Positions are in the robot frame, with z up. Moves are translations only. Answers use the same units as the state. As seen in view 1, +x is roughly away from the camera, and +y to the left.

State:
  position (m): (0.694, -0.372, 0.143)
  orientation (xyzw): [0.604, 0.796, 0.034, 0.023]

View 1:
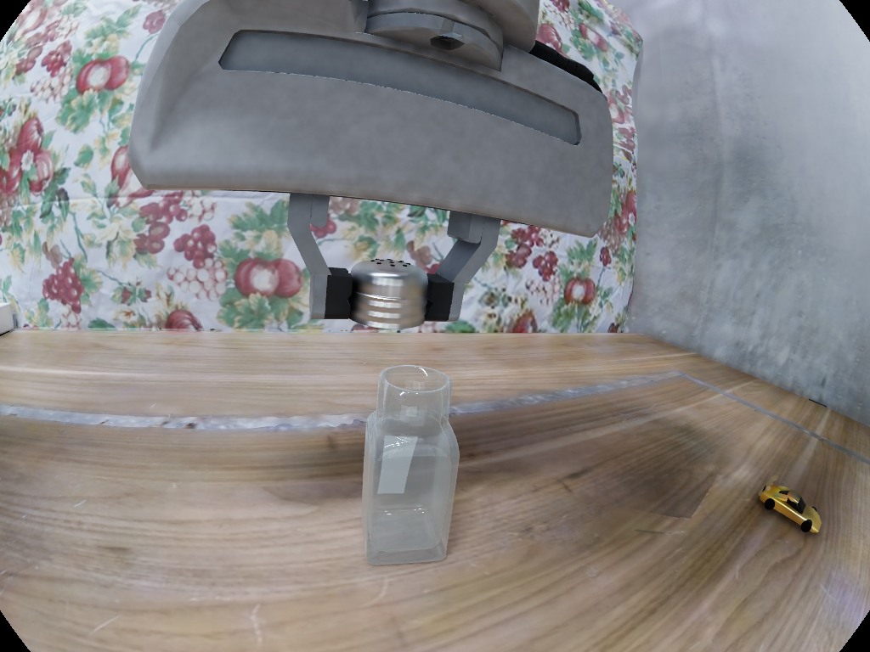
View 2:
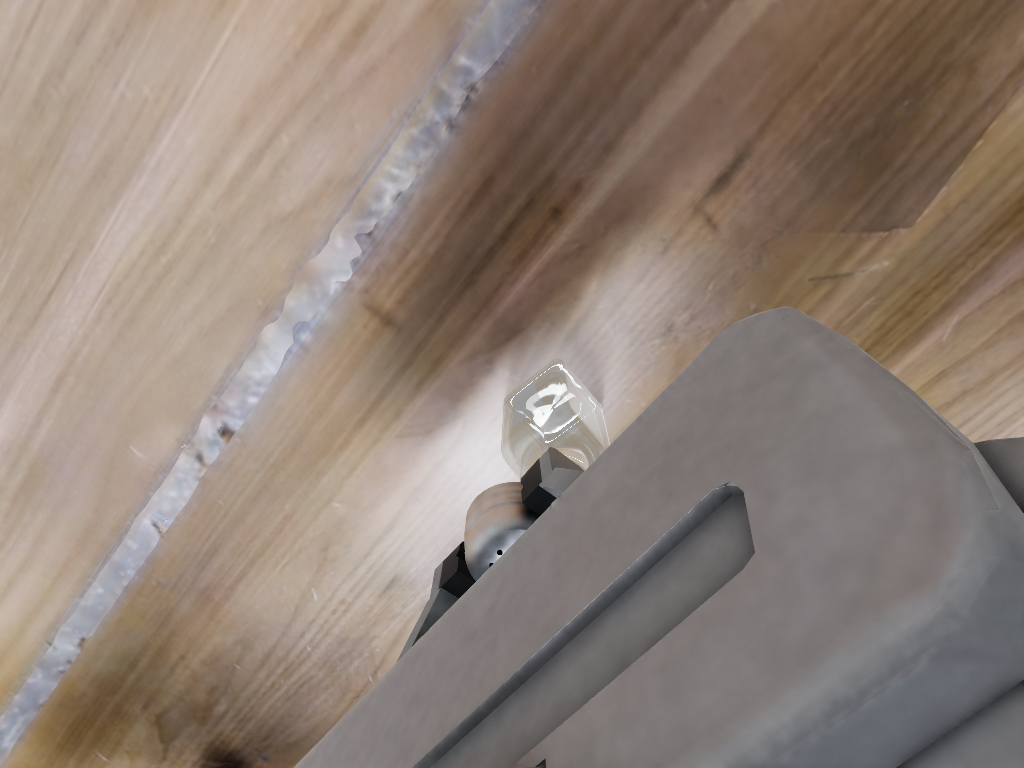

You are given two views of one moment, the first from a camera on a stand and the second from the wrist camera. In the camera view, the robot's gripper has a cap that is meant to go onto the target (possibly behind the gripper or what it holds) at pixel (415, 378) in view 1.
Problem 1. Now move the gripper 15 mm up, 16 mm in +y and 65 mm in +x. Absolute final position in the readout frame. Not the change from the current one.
(0.759, -0.356, 0.158)

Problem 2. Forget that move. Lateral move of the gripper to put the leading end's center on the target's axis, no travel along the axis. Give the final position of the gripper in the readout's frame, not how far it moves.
(0.685, -0.386, 0.143)
